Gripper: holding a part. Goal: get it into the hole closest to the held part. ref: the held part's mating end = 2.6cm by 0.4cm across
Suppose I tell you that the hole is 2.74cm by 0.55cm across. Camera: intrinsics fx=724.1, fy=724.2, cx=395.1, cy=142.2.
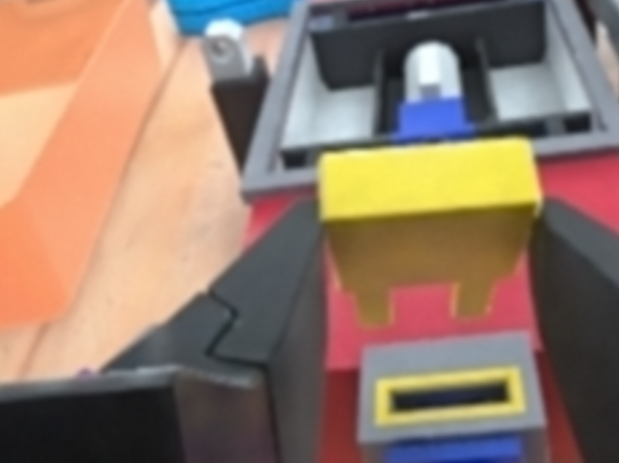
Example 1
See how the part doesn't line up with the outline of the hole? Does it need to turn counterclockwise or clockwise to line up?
clockwise
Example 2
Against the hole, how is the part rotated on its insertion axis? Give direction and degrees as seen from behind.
Anticlockwise 3.0°
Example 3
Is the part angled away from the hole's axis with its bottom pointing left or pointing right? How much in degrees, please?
Left, 4.7 degrees
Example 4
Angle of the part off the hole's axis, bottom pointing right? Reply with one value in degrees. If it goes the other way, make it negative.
-4.7
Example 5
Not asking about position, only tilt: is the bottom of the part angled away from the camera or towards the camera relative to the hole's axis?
Away
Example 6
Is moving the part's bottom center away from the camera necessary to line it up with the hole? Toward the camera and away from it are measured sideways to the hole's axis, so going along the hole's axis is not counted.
Yes
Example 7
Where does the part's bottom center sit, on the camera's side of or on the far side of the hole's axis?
Camera's side
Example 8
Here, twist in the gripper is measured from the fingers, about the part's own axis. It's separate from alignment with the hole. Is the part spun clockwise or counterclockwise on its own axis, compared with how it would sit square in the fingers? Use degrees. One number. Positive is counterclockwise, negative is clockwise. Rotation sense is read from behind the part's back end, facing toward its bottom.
1.8
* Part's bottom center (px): (421, 319)
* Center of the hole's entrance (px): (448, 395)
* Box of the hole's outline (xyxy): [388, 377, 511, 413]
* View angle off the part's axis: 18.2 degrees
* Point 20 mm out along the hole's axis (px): (437, 338)
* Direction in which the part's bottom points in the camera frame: [0.02, 0.53, 0.85]
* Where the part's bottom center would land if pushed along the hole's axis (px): (438, 402)
